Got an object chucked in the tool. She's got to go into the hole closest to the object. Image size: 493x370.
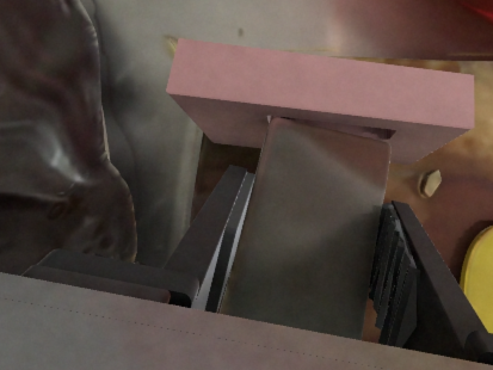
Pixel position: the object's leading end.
(330, 133)
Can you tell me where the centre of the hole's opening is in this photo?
(331, 128)
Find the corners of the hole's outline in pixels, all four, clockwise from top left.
(266, 114), (398, 130), (388, 139), (269, 126)
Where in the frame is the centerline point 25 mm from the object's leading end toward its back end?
(316, 199)
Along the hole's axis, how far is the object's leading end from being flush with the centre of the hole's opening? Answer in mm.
2.2 mm
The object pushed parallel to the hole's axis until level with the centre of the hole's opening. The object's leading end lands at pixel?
(330, 127)
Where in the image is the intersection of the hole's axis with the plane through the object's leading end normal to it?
(330, 133)
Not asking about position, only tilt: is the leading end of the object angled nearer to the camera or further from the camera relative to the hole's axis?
Further
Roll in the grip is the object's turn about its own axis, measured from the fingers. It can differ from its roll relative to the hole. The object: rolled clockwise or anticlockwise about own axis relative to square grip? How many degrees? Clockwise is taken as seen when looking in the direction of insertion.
2.5° clockwise
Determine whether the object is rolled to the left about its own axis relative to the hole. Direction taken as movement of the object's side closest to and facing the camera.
No
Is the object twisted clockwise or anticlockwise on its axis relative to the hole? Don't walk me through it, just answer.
Clockwise
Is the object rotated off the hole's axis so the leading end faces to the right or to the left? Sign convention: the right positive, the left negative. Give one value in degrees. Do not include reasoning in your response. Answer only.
5.2
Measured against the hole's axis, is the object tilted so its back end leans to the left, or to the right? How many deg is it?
5.2° left
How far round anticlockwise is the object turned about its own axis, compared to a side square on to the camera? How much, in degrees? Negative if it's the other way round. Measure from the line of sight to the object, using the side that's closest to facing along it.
-8.6
